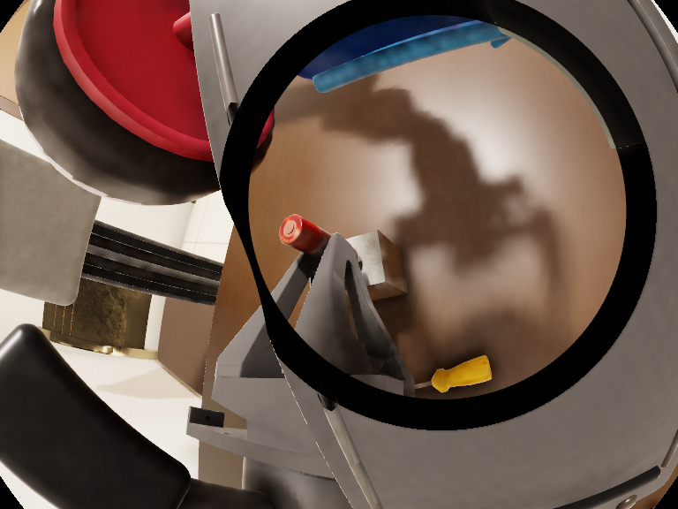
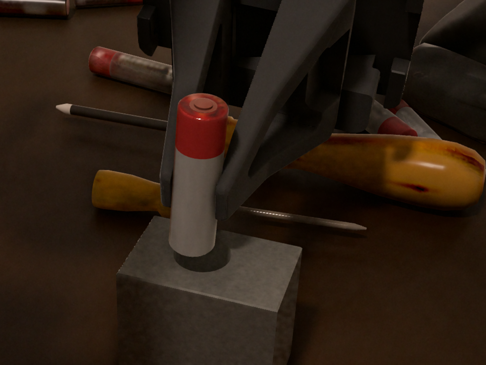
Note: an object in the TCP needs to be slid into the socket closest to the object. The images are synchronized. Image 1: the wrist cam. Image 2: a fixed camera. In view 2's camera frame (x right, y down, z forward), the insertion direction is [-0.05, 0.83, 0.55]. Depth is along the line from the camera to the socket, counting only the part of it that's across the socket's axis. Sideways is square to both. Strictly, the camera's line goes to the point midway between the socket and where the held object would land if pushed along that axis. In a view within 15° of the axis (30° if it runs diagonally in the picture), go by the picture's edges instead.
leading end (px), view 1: [347, 258]
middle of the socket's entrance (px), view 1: [348, 266]
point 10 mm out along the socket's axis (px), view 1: [340, 262]
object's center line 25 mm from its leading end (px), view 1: [322, 245]
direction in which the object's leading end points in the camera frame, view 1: [0.54, 0.27, 0.80]
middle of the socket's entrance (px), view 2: [202, 253]
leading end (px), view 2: [191, 242]
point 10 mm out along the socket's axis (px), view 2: [203, 227]
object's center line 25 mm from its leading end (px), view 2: [197, 176]
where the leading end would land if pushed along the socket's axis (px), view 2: [191, 257]
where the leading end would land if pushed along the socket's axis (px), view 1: [352, 260]
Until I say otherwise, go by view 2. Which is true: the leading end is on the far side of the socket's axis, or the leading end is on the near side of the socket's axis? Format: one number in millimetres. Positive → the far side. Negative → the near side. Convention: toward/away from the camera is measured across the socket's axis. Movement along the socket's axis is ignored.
-2.0
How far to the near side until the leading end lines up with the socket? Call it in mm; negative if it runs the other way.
-2.0
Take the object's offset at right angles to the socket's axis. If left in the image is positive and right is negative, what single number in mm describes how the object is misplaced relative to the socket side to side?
+3.4 mm
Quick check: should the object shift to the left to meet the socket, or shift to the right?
It should shift to the right.
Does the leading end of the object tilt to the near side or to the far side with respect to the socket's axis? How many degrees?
3° to the far side
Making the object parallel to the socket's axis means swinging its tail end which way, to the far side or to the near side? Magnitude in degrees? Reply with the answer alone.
3° to the far side
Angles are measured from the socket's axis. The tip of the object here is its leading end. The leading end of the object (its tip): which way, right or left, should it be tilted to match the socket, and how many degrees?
Right, 3°
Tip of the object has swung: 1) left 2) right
1
